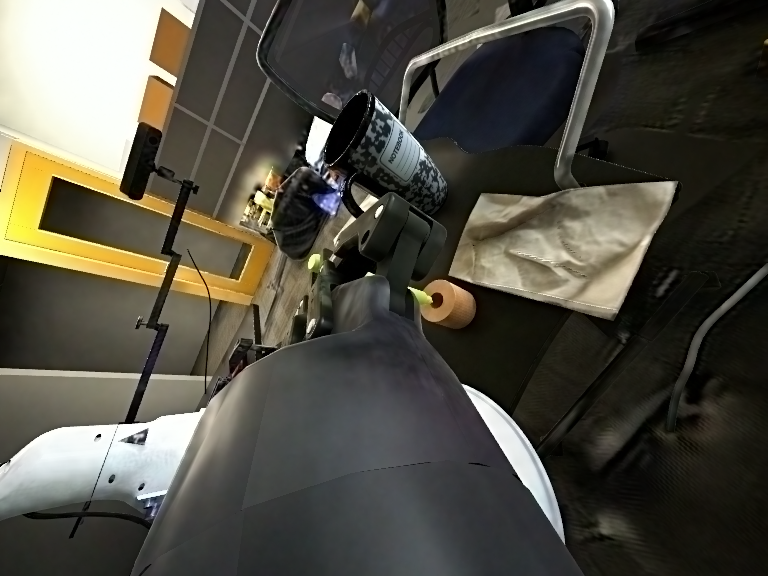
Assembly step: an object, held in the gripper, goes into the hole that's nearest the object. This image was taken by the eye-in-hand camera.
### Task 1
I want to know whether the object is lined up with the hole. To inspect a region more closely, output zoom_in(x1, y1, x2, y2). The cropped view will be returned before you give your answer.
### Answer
zoom_in(390, 250, 490, 350)
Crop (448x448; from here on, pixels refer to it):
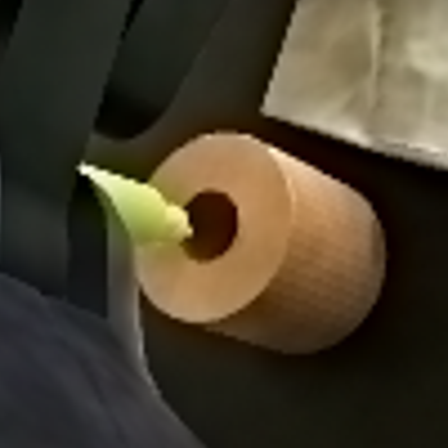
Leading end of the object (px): [190, 233]
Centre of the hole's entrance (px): [206, 226]
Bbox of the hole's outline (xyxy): [176, 190, 238, 262]
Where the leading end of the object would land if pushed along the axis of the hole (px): [194, 234]
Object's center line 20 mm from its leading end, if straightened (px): [136, 212]

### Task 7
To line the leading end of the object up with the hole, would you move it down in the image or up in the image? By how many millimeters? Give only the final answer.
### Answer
Up, 3.0 mm

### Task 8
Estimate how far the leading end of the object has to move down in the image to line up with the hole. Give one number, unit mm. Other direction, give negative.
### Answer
-3.0

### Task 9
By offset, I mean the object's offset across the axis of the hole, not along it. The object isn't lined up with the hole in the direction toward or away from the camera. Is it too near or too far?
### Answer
Too far

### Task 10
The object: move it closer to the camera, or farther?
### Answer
Closer

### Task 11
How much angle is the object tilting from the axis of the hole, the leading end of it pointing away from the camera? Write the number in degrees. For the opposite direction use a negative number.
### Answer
1.2

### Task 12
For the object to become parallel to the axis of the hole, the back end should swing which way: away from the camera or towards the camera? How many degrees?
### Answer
Away, 1.2 deg
